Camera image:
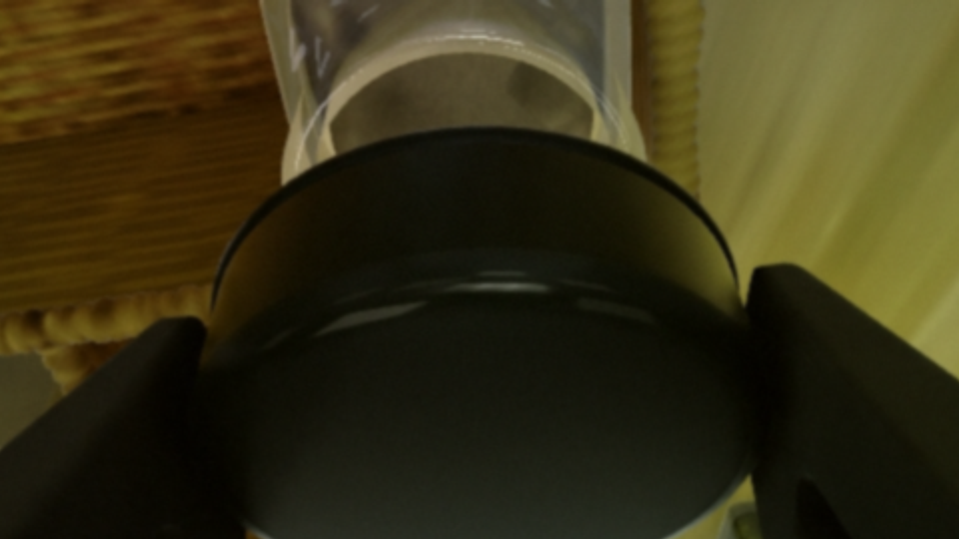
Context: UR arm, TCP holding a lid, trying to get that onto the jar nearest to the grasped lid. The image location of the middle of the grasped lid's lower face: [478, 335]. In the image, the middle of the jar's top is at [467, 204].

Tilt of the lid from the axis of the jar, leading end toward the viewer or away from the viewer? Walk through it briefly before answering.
If it were straight, the lid would be seen about 43° from end-on
It's seen about 50° from end-on
Its tail end leans 50 - 43 = 7° away from the viewer, so its leading end points toward the viewer
Answer: Toward

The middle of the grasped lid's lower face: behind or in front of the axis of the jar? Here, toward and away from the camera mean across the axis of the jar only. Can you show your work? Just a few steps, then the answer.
Leading end at [478, 335], jar at [467, 204]
Gap along the axis ≈ 18.3 mm
Pushed straight on, it lands at [470, 216]
Its miss has a component of 12.2 px away from the viewer
Scale that way ≈ 8.11 px/mm
Offset = 12.2 / 8.11 = 1.5 mm
Answer: Behind
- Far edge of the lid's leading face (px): [487, 466]
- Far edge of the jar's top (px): [476, 339]
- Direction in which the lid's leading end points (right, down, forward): [-0.05, -0.73, 0.68]
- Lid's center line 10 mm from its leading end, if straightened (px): [484, 425]
